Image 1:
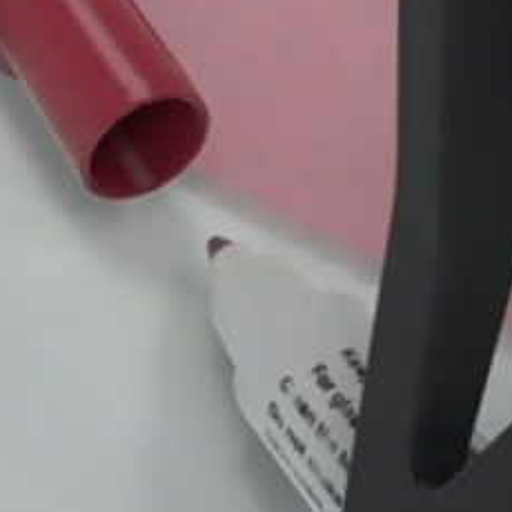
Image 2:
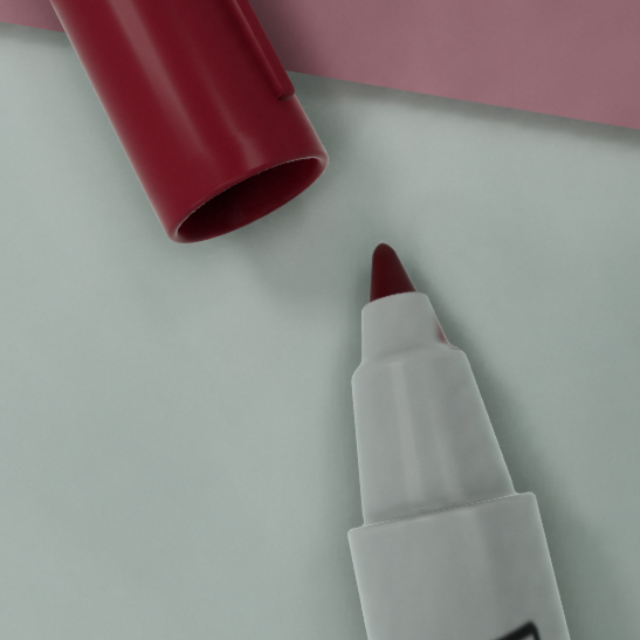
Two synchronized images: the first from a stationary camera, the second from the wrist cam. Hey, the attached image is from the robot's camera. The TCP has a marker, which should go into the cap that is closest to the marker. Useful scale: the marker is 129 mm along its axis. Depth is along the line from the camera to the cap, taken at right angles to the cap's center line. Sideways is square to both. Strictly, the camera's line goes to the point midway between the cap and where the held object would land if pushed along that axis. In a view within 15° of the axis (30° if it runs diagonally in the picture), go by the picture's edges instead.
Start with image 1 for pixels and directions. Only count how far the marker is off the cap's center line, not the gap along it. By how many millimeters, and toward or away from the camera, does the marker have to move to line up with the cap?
9.8 mm toward the camera.
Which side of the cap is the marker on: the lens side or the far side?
the far side
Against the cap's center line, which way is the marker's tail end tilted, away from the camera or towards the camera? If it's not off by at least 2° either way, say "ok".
Towards
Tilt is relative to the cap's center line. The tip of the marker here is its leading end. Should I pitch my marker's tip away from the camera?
No.
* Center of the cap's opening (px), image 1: (147, 148)
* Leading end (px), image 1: (211, 238)
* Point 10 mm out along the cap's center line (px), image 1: (191, 212)
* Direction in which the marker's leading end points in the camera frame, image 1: [-0.36, -0.41, 0.84]
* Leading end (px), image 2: (380, 240)
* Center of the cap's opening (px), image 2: (251, 201)
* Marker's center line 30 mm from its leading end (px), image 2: (452, 569)
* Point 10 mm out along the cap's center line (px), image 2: (304, 303)
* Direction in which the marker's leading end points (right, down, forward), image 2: [-0.20, -0.96, 0.20]
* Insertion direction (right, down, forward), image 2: [-0.46, -0.89, 0.01]
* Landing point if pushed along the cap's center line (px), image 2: (342, 167)
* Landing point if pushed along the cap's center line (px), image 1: (178, 190)
